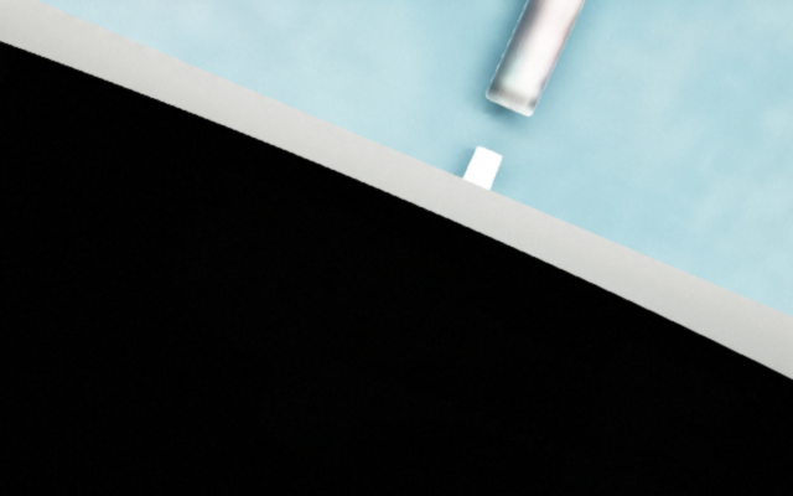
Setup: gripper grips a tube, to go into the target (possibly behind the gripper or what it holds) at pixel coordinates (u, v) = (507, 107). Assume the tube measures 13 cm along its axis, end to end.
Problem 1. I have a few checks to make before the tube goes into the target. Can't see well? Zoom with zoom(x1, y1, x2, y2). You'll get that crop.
zoom(430, 80, 560, 210)
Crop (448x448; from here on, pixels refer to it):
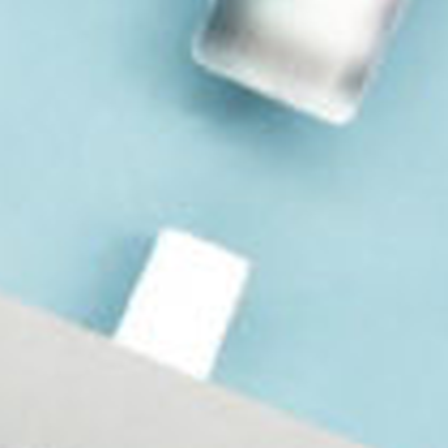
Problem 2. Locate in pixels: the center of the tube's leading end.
(206, 246)
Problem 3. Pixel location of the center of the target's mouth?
(266, 92)
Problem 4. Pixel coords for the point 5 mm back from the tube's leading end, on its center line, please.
(176, 318)
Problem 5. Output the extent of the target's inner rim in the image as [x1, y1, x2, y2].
[199, 62, 333, 122]
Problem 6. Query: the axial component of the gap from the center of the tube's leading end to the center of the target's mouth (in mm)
10 mm
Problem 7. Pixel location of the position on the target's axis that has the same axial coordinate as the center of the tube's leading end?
(196, 245)
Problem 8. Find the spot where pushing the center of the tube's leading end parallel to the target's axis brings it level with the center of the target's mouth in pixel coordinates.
(275, 94)
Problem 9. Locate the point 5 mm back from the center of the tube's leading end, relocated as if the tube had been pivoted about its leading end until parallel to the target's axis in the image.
(174, 316)
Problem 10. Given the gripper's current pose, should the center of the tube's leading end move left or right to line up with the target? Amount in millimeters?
left, 1 mm
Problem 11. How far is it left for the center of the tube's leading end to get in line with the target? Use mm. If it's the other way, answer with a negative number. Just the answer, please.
1
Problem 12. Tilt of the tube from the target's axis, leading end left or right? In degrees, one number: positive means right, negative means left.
-1.8
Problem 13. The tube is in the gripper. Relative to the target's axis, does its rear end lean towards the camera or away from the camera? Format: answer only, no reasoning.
towards
